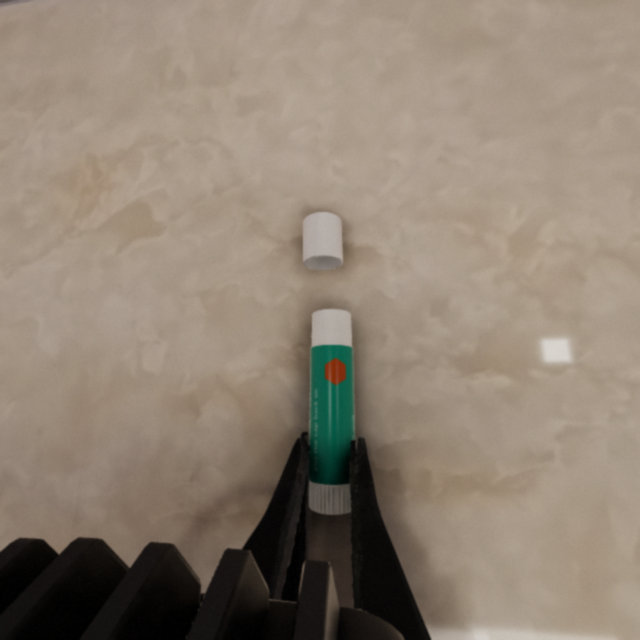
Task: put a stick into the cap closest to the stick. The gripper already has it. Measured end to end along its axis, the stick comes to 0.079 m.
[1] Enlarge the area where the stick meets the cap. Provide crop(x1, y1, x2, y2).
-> crop(180, 150, 490, 460)
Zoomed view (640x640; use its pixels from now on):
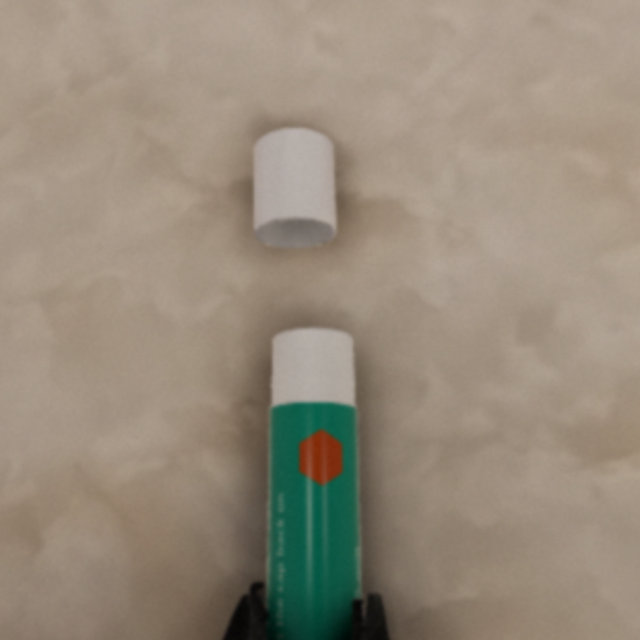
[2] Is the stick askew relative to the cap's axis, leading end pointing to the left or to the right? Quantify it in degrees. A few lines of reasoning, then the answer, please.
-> Leading end at (312, 339)
50 mm back along its center line: (314, 576)
If it were straight, that would be at (317, 574)
The difference has a component of 3.7 px to the left
At about 4.88 px/mm, that's 3.7 / 4.88 = 0.8 mm
Its back end leans asin(0.8 / 50) = 1° that way, so its leading end points to the right
=> 1° right
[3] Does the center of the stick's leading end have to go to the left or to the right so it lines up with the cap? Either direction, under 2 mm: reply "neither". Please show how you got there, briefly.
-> Leading end at (312, 339), cap at (294, 233)
Gap along the axis ≈ 25.8 mm
Pushed straight in, it lands at (310, 230)
Its miss has a component of 15.9 px to the right
Scale that way ≈ 4.3 px/mm
Offset = 15.9 / 4.3 = 3.7 mm
=> Left
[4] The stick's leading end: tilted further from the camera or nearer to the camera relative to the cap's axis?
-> Further
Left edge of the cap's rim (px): (255, 234)
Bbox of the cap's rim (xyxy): [256, 218, 333, 247]
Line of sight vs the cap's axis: 68°
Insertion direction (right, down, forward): [-0.01, -0.98, 0.20]
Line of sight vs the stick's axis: 73°
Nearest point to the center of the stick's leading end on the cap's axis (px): (296, 341)
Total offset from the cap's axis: 4.1 mm
